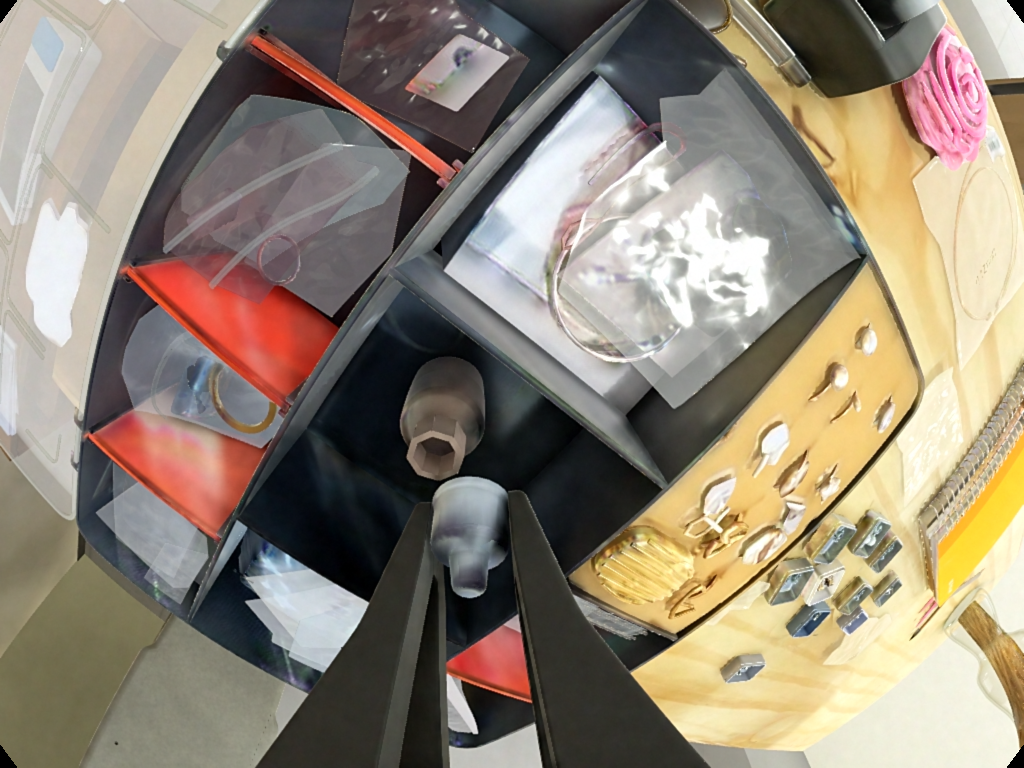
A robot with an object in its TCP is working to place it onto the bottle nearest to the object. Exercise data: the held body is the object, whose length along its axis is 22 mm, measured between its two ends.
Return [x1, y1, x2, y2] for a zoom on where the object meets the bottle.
[330, 350, 610, 630]
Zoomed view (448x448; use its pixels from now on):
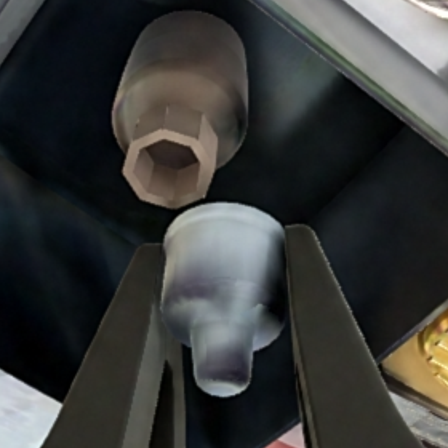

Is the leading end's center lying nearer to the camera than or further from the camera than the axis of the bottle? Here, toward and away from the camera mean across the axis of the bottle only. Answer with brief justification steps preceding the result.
Leading end at (227,244), bottle at (167,170)
Gap along the axis ≈ 6.4 mm
Pushed straight on, it lands at (229,217)
Its miss has a component of 38.4 px further from the camera
Scale that way ≈ 5.95 px/mm
Offset = 38.4 / 5.95 = 6.5 mm
=> Further

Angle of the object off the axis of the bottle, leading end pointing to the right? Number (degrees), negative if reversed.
-2

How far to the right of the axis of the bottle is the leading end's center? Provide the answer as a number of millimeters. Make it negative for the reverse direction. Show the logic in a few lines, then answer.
Leading end at (227,244), bottle at (167,170)
Gap along the axis ≈ 6.4 mm
Pushed straight on, it lands at (229,217)
Its miss has a component of 66.9 px to the right
Scale that way ≈ 7.18 px/mm
Offset = 66.9 / 7.18 = 9.3 mm
=> 9.3

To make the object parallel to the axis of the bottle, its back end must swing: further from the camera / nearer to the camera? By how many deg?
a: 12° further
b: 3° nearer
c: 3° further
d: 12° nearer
d

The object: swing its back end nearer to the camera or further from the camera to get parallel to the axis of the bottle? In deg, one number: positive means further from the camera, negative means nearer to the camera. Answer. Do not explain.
-12

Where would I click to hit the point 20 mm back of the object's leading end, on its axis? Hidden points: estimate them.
(223,373)

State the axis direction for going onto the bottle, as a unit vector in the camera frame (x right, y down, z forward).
[-0.04, -0.37, 0.93]

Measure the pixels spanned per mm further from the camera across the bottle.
6.2

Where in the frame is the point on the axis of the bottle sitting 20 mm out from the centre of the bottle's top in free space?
(148,261)

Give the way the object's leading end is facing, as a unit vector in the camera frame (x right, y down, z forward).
[-0.04, -0.55, 0.83]

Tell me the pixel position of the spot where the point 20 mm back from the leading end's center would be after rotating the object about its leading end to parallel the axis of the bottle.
(222,351)
